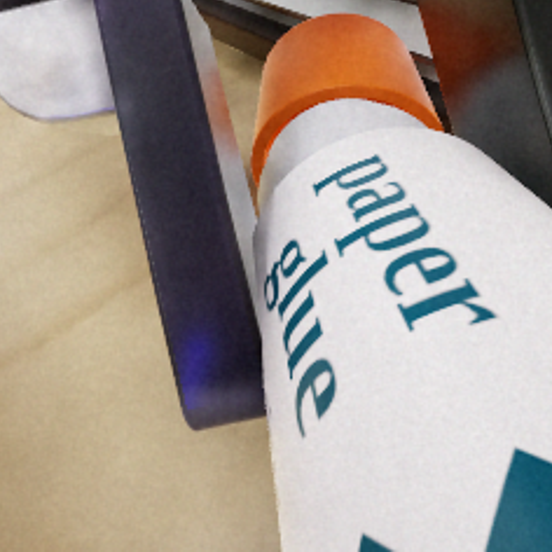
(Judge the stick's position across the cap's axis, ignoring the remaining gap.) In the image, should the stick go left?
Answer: No

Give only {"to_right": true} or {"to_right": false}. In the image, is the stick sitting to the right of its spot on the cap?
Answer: {"to_right": false}

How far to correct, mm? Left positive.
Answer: -1 mm

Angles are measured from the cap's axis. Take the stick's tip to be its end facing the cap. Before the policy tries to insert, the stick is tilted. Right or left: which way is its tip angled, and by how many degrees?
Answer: Left, 10 degrees

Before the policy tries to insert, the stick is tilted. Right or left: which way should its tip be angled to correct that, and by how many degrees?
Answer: Right, 10 degrees

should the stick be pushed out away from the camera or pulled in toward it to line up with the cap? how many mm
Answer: pushed out away from the camera, 4 mm

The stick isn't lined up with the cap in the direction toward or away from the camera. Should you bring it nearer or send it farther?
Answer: Farther

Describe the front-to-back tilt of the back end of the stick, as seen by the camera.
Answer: Leaning toward the camera

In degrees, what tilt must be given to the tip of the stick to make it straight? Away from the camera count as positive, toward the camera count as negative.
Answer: -14°

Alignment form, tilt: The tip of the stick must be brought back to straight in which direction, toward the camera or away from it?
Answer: The tip must be brought back 14° toward the camera.
